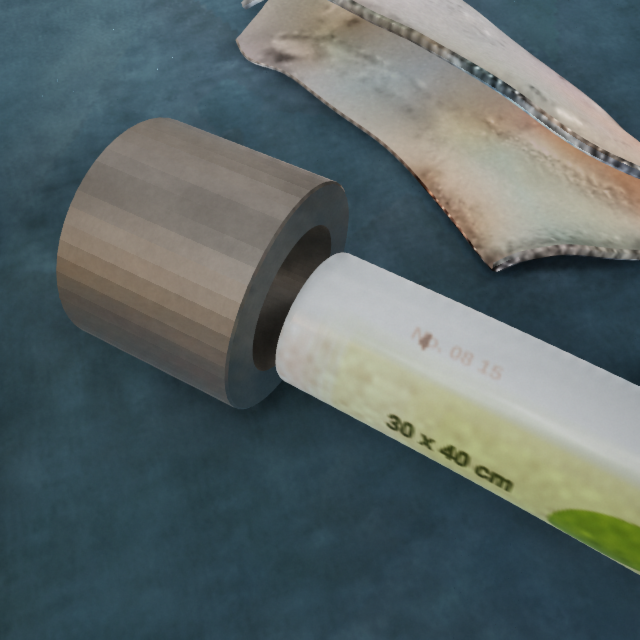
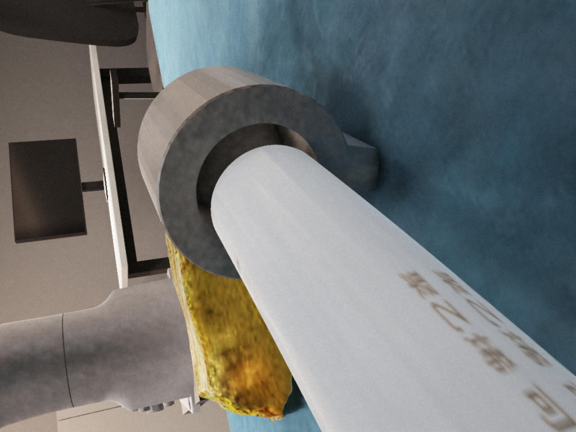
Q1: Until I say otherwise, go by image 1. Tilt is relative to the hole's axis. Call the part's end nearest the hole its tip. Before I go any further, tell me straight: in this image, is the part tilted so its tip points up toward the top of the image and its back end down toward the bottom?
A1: Yes

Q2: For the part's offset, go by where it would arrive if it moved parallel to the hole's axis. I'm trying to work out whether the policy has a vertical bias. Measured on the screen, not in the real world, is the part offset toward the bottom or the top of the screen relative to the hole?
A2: Bottom

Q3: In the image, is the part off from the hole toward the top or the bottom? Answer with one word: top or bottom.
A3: bottom

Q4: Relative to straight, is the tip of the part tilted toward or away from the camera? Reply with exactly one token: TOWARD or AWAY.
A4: AWAY

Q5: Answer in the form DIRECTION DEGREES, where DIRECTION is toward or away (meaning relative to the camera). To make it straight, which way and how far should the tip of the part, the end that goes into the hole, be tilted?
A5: toward 2.3

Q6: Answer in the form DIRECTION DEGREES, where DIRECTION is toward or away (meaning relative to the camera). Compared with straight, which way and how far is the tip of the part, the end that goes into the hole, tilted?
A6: away 2.3
